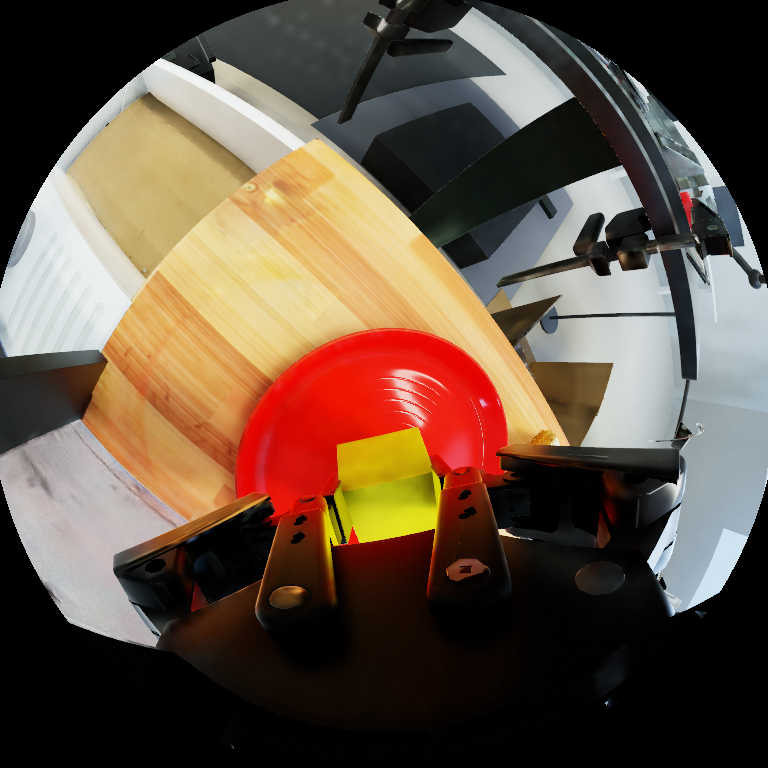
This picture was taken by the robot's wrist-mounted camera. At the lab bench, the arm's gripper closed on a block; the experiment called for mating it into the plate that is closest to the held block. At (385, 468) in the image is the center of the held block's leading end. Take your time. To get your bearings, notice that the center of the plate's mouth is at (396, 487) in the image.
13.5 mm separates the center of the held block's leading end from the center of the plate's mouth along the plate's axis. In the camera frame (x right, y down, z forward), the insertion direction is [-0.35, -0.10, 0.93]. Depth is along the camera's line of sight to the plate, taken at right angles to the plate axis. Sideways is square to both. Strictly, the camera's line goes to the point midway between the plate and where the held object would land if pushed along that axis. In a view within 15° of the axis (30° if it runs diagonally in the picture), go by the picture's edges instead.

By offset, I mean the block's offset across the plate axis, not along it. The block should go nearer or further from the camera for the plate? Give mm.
Further, 23.4 mm.
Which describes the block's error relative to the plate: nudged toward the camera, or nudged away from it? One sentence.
It's nudged toward the camera.
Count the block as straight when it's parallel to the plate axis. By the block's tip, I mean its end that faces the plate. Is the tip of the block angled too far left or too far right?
Too far right
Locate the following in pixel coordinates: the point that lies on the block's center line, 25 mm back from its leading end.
(390, 499)
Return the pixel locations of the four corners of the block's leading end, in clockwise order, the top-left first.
(336, 444), (417, 426), (428, 488), (356, 504)
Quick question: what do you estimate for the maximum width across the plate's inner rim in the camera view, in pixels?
282 px
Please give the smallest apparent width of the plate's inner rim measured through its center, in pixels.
242 px
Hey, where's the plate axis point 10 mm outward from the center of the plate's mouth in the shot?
(403, 494)
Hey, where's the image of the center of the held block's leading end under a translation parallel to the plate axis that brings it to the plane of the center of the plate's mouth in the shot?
(376, 459)
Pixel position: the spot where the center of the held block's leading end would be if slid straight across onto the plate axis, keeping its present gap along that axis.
(406, 497)
